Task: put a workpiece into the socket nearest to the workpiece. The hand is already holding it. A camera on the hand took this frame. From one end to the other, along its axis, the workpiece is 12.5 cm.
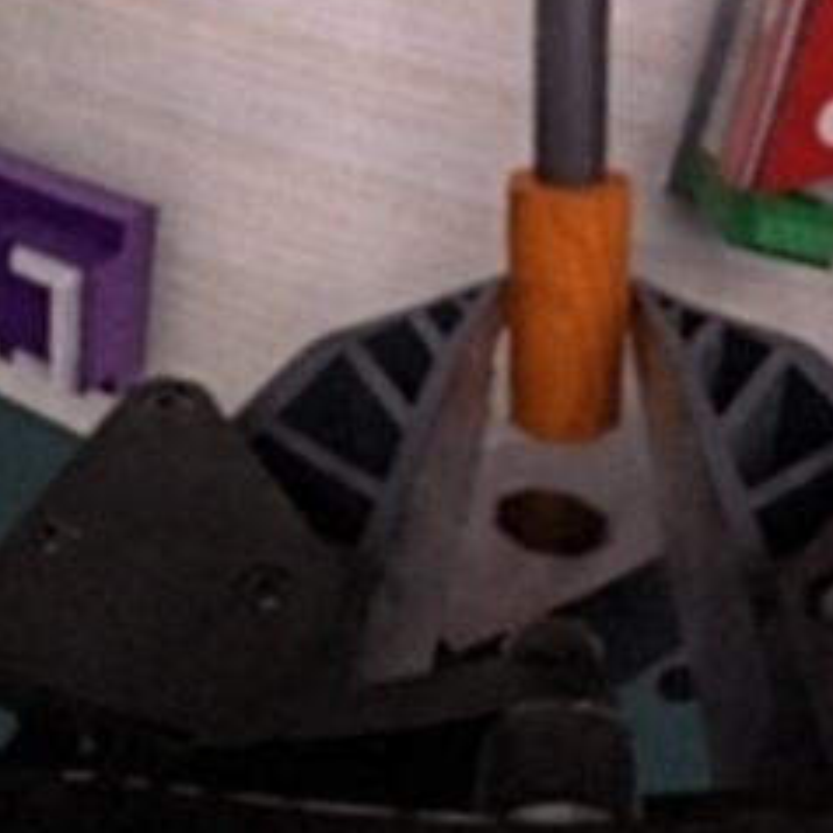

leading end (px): (565, 413)
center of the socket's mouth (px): (552, 521)
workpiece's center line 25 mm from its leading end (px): (568, 270)
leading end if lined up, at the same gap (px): (577, 423)
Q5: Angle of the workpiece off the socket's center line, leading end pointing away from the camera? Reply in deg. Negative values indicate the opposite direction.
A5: 7.3
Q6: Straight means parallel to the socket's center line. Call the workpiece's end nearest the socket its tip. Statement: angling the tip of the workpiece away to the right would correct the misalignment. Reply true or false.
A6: false
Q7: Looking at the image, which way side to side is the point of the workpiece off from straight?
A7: Right
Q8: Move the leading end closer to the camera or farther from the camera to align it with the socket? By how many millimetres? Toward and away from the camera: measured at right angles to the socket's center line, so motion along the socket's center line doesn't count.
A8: 2.3 mm closer
